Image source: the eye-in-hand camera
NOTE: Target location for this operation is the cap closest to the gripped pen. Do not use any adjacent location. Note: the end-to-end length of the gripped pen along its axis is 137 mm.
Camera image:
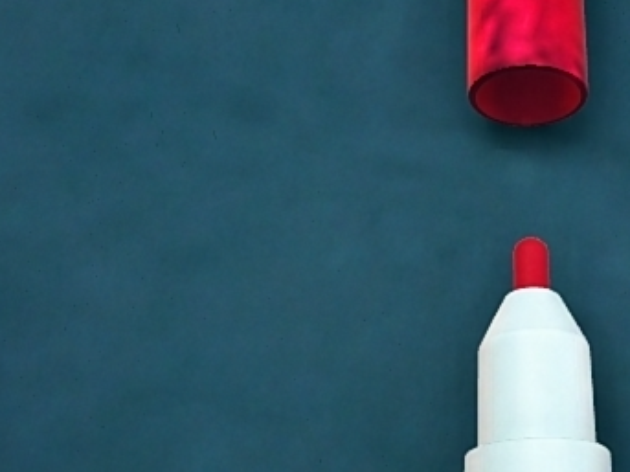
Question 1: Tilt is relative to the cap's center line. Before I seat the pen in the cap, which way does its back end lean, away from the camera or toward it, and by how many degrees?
Toward the camera, by 5 degrees.
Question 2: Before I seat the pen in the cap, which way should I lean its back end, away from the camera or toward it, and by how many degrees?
Away from the camera, by 5 degrees.
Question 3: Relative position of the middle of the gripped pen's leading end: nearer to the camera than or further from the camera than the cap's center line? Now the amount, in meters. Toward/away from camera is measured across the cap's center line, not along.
nearer, 0.0042 m
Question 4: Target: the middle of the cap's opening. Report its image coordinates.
(528, 98)
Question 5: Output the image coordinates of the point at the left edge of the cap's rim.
(475, 99)
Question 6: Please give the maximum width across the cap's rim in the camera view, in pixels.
105 px
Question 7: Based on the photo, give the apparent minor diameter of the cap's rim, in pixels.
54 px
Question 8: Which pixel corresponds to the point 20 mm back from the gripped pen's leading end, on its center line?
(536, 415)
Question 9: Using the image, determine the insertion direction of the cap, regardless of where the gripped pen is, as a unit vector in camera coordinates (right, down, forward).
[-0.02, -0.89, 0.45]
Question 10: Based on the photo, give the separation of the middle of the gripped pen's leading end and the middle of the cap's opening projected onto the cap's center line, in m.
0.0215 m
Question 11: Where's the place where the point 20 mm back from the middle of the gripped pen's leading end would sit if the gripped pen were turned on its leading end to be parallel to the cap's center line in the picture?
(534, 419)
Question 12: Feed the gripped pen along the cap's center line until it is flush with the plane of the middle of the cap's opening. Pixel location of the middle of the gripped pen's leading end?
(526, 81)
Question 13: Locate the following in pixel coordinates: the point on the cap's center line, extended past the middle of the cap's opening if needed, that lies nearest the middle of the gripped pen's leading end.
(532, 254)
